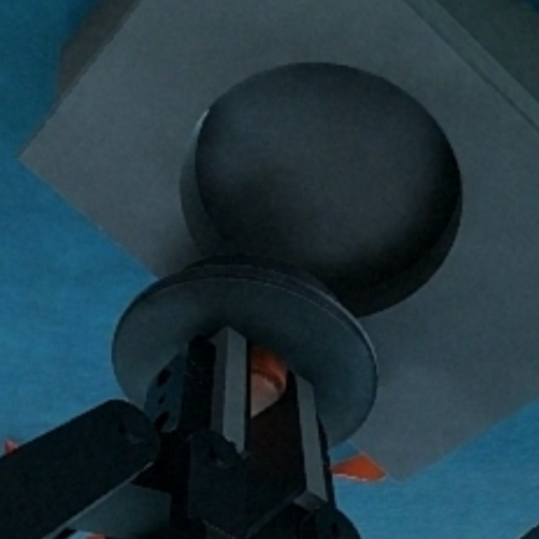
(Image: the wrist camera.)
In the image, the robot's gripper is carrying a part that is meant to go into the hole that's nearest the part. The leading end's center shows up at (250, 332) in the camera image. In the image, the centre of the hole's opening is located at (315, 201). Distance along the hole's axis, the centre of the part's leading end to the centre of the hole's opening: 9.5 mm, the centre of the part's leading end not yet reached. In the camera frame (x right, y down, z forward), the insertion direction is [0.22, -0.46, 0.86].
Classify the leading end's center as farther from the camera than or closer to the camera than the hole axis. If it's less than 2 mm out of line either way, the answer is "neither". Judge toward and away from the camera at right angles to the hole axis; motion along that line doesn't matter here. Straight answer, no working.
farther
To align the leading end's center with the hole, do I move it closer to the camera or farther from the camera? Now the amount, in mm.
35 mm closer
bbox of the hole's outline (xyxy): [179, 62, 462, 320]
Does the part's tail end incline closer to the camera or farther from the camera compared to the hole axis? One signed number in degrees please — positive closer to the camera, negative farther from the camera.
-8
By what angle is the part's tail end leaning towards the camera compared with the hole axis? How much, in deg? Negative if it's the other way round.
-8
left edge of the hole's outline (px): (182, 158)
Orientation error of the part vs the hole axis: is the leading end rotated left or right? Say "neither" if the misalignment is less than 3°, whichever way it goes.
left
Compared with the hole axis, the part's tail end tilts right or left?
right
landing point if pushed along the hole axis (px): (257, 311)
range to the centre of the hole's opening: 19.3 cm
